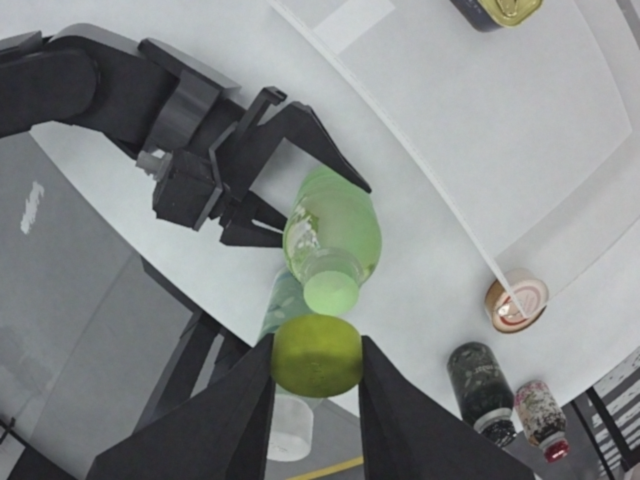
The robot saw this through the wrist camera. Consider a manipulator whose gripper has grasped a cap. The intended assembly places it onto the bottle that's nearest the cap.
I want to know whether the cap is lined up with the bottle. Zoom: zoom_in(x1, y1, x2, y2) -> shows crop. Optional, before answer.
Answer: zoom_in(170, 210, 400, 440)
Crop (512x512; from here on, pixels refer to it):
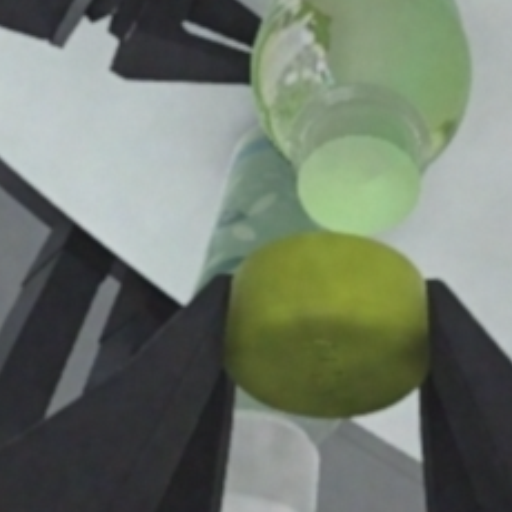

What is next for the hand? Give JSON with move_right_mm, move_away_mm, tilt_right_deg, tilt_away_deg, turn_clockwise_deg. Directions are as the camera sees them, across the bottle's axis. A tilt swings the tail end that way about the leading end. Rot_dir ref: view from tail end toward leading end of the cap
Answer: {"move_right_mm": 4.6, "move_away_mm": 7.8, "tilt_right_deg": -1, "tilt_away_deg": -7, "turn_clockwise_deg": 0}

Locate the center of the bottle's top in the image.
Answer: (359, 188)

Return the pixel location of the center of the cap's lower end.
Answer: (328, 299)

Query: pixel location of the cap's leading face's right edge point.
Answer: (426, 301)

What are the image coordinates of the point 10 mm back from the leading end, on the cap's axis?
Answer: (326, 351)

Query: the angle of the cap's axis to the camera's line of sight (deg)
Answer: 51°

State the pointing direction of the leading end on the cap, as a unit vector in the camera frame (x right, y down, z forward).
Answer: [0.03, -0.53, 0.85]

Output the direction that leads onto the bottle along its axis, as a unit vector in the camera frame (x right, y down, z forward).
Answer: [0.04, -0.43, 0.90]

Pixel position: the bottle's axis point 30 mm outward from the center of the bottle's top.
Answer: (357, 286)

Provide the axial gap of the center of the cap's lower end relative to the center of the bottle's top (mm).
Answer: 42 mm

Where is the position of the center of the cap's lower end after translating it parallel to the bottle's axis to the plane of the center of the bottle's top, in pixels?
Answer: (337, 156)
